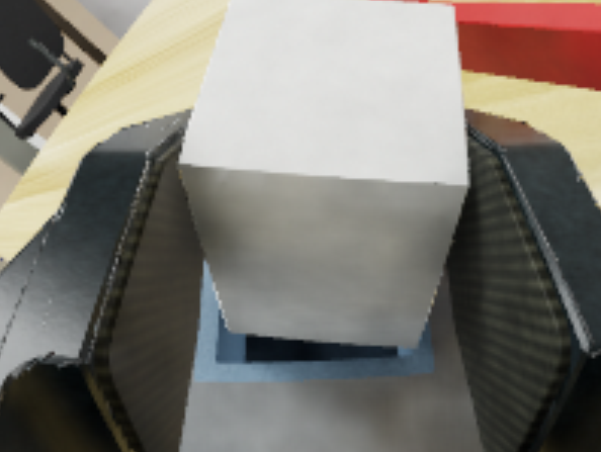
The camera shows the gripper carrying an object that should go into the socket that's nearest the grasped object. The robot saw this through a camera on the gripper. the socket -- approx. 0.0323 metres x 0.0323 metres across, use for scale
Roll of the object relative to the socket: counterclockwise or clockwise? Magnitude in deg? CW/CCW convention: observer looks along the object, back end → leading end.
Clockwise, 7°
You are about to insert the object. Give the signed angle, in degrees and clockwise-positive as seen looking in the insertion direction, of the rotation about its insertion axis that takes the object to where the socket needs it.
-7°
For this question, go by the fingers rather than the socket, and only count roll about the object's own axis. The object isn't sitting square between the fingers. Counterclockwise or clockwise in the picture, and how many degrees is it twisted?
Clockwise, 7°
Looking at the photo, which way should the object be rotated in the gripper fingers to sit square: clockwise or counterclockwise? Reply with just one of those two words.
counterclockwise
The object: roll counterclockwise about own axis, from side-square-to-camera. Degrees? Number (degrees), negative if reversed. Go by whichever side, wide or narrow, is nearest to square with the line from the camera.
-4
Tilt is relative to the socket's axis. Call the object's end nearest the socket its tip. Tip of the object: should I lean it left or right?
Right.
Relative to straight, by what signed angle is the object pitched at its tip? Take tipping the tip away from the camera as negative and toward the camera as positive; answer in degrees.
-2°
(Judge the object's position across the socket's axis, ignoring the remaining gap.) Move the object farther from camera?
No
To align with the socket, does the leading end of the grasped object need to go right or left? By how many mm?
Left, 4 mm
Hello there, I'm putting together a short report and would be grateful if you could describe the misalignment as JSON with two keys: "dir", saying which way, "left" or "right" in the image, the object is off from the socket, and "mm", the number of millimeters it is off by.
{"dir": "right", "mm": 4}
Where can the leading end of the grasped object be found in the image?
(330, 261)
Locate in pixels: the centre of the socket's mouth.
(311, 277)
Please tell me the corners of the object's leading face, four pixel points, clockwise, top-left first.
(257, 184), (419, 196), (417, 348), (228, 332)
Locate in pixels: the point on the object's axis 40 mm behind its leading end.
(333, 102)
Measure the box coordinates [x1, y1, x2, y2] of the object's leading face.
[228, 184, 419, 348]
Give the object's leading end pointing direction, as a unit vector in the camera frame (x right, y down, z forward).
[0.01, 0.70, 0.71]
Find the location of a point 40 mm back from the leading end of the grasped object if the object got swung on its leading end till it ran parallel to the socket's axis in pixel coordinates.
(315, 94)
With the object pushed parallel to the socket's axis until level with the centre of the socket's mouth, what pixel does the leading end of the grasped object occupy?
(331, 268)
